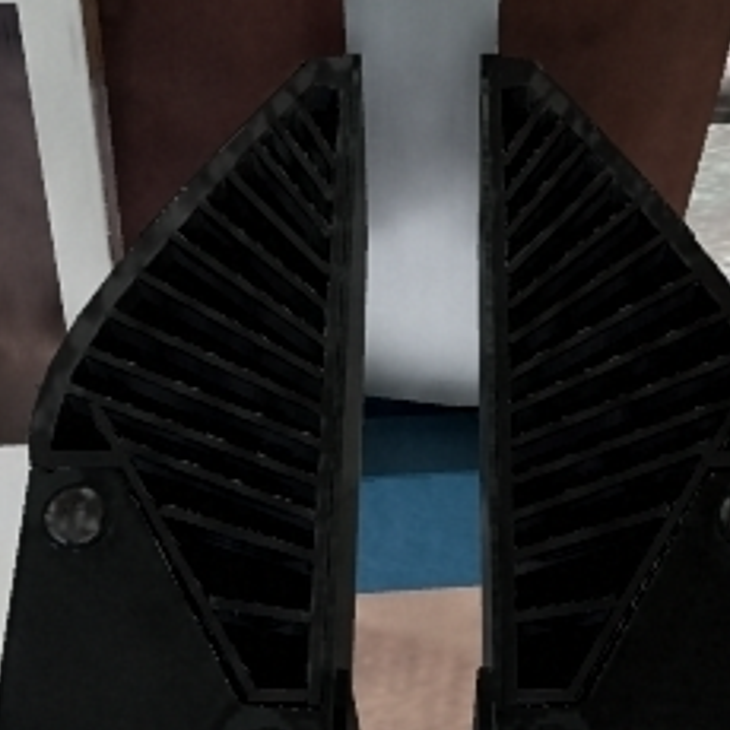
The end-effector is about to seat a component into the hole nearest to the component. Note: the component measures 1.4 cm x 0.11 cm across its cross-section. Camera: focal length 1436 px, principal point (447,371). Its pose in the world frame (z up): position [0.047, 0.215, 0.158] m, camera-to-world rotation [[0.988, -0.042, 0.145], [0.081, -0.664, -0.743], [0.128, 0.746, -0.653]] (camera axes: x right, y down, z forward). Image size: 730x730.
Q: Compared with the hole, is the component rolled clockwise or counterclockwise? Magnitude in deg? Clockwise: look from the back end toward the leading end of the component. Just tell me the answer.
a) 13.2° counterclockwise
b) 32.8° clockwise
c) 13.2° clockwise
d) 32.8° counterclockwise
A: c

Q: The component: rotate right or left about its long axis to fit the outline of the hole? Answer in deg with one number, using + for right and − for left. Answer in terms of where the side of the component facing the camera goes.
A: 13.2

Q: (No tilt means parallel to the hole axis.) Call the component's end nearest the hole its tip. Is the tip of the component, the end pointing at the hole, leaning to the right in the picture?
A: Yes

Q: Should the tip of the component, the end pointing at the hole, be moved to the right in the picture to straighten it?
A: No

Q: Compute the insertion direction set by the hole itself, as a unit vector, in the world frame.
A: [0.00, -1.00, 0.00]

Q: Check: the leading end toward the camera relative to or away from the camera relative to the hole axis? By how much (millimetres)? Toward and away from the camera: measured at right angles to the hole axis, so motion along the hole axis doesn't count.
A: 0.4 mm toward

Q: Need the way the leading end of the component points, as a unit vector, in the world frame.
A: [0.07, -1.00, 0.00]

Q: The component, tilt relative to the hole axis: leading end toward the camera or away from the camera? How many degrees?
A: 0.6° away

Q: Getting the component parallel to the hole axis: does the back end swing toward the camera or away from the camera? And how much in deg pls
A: 0.6° away

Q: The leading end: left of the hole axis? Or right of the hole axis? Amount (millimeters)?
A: 0.1 mm right

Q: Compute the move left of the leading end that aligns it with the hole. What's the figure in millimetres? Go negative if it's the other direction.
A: 0.1

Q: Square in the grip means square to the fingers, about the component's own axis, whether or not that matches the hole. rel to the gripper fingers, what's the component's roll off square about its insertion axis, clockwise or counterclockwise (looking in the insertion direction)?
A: clockwise

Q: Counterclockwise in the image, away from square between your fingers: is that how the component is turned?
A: No

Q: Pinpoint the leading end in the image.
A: (423,399)

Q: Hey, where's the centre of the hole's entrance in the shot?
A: (421,407)

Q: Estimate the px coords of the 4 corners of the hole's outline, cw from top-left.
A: (357,402), (483,396), (486,412), (358,418)

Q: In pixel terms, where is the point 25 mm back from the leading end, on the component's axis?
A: (422,247)

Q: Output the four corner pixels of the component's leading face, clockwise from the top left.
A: (365,391), (481,400), (481,407), (364,398)

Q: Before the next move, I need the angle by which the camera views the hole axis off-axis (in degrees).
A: 40.5

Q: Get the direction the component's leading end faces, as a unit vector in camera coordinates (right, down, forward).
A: [-0.01, 0.66, 0.75]

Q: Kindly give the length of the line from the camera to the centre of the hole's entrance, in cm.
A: 17.3 cm

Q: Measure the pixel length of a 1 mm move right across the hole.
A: 8.3

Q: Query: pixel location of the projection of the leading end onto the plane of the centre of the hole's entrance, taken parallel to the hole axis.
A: (422,410)

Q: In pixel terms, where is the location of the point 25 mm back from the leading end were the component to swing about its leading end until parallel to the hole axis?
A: (439,246)
